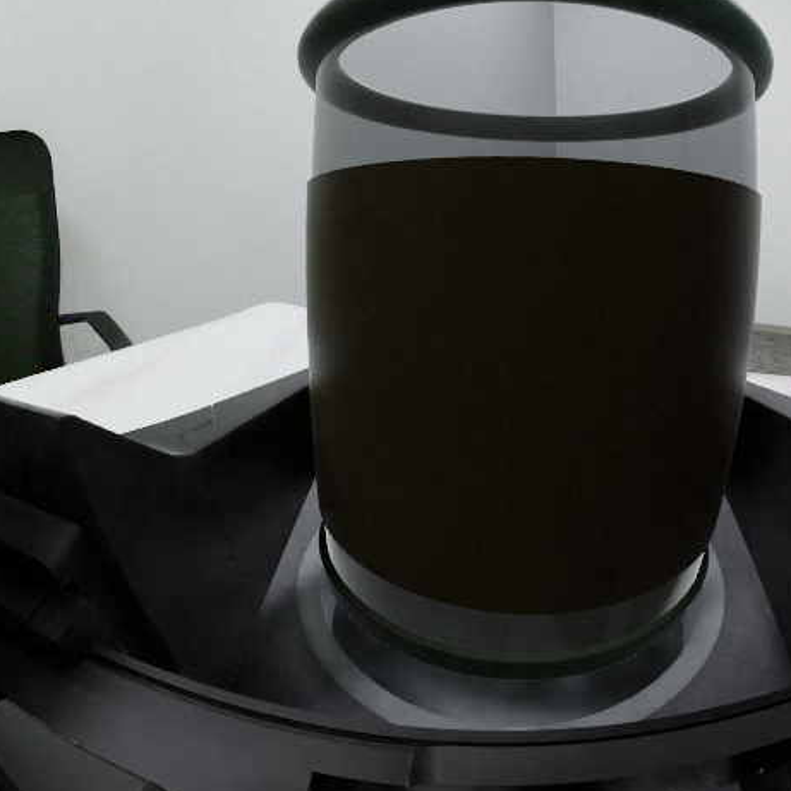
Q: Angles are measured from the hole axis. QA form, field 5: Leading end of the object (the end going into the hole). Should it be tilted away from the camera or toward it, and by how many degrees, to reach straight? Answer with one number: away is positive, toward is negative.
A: 8°

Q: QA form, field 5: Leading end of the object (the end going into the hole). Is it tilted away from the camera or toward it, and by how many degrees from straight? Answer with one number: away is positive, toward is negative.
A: -8°

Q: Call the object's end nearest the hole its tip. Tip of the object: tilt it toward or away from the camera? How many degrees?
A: Away, 8°
